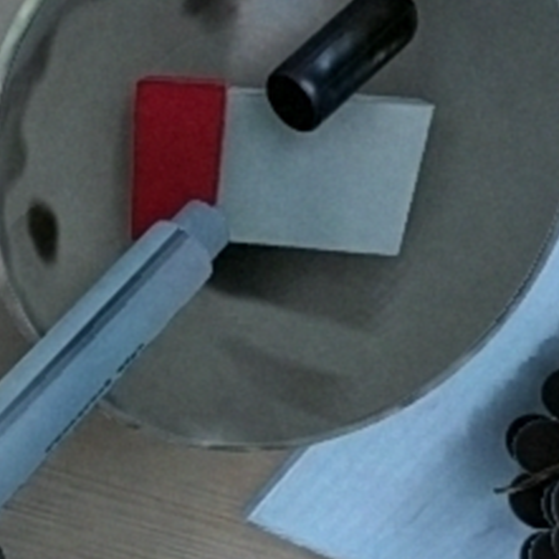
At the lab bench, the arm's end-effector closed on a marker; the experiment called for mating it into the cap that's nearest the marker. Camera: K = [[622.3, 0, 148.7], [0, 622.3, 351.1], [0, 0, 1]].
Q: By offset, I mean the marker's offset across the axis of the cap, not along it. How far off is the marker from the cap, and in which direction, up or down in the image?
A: 6.2 mm down
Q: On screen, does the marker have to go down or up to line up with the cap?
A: Up
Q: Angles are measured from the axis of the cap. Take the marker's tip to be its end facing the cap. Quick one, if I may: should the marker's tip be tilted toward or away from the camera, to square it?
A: Toward
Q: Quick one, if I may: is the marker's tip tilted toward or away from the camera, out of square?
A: Away
